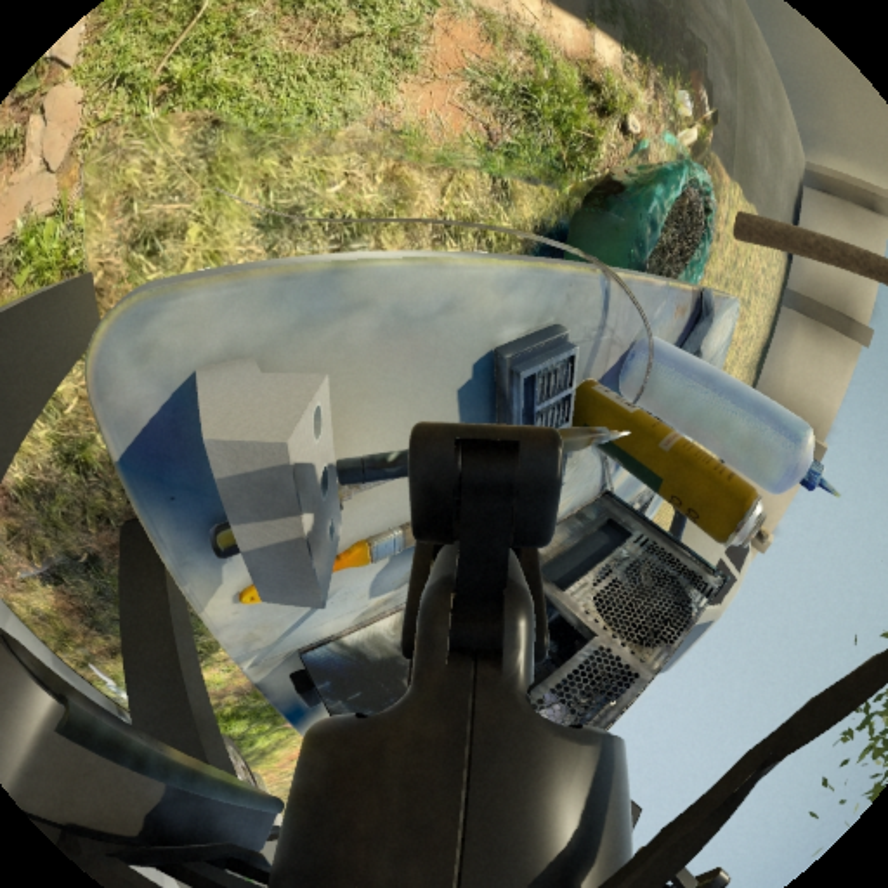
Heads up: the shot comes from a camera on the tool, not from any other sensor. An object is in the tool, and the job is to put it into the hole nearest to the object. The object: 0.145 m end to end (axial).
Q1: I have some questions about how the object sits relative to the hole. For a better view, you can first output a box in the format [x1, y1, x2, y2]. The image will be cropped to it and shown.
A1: [290, 380, 470, 560]
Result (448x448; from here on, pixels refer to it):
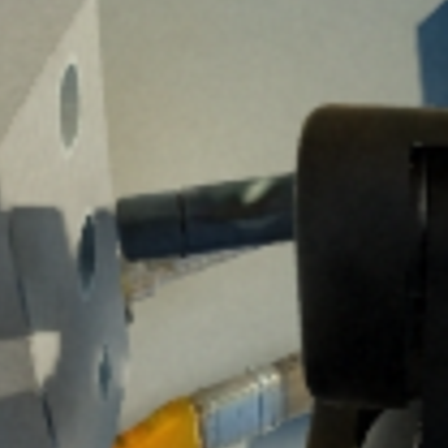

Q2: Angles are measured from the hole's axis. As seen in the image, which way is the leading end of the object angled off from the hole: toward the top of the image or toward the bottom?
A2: bottom

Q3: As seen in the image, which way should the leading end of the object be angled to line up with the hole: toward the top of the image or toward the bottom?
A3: top

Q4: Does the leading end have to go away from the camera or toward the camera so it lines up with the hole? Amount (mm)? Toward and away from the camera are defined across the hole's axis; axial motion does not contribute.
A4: Unclear from this view: somewhere between 12 mm toward and 2 mm away. I'd look again from closer, or from another side.

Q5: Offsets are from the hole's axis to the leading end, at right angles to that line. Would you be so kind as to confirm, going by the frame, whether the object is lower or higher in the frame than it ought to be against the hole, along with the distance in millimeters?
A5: Higher, 4 mm

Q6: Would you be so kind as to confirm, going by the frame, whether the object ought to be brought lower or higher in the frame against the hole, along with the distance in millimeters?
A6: Lower, 4 mm
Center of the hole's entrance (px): (87, 253)
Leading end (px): (118, 230)
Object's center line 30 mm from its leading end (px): (288, 207)
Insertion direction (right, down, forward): [-1.00, -0.04, -0.07]
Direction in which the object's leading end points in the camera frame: [-0.98, 0.13, -0.17]
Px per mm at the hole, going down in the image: 5.8
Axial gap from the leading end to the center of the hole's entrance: 5 mm
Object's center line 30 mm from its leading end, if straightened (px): (290, 238)
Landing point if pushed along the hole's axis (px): (90, 229)
